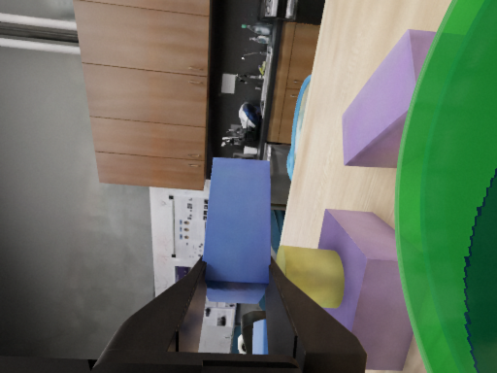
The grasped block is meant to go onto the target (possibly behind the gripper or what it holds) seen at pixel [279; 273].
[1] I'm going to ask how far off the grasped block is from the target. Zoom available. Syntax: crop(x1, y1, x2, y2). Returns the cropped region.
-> crop(110, 130, 340, 360)
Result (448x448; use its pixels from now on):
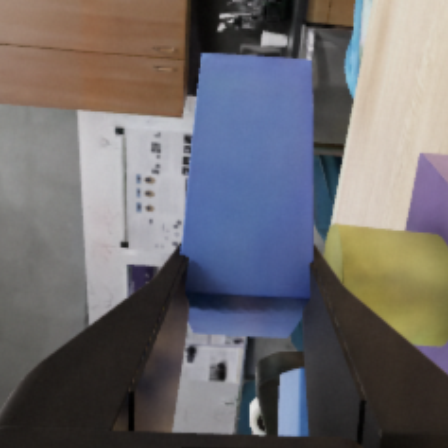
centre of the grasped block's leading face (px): (299, 208)
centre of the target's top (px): (331, 278)
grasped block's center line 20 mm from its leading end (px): (243, 205)
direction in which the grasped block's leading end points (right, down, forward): [1.00, 0.06, 0.04]
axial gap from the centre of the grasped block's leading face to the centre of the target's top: 12.5 mm
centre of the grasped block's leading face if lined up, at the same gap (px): (295, 276)
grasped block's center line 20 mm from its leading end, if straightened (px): (243, 204)
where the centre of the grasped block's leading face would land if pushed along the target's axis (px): (334, 210)
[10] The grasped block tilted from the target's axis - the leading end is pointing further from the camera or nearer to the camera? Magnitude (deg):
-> 2° nearer
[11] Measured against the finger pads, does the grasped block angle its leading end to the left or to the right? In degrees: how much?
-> 90° right
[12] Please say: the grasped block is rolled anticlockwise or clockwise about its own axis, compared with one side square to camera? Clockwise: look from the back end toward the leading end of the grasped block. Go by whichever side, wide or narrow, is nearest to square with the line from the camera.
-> anticlockwise
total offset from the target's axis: 23.6 mm
